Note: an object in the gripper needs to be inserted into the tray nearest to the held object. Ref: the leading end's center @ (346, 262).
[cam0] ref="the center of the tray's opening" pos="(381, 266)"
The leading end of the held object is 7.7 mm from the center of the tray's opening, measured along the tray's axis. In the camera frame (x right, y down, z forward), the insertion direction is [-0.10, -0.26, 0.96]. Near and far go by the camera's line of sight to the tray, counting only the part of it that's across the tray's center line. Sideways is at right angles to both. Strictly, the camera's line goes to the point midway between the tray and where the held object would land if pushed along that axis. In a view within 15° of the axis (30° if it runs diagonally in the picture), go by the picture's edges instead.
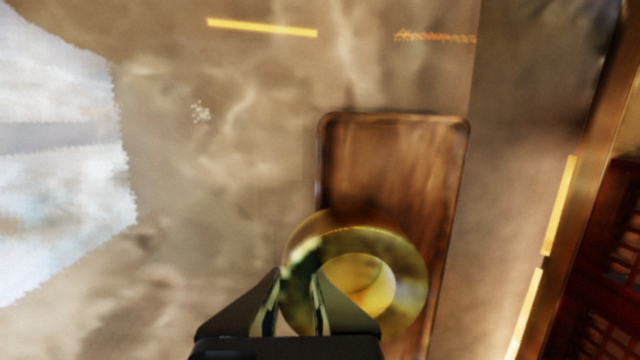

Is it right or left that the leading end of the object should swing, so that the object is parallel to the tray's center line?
Left
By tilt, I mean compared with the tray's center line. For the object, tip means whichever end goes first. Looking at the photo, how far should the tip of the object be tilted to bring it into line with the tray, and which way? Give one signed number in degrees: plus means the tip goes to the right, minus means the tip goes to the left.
-4°
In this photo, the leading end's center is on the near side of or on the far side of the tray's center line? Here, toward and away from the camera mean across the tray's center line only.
Near side
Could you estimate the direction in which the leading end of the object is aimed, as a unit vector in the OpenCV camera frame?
[-0.05, -0.29, 0.96]
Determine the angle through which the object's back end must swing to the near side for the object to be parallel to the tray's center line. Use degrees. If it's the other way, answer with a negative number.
1
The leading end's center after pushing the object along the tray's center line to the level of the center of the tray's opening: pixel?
(344, 256)
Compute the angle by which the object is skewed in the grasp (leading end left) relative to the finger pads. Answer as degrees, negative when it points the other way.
0
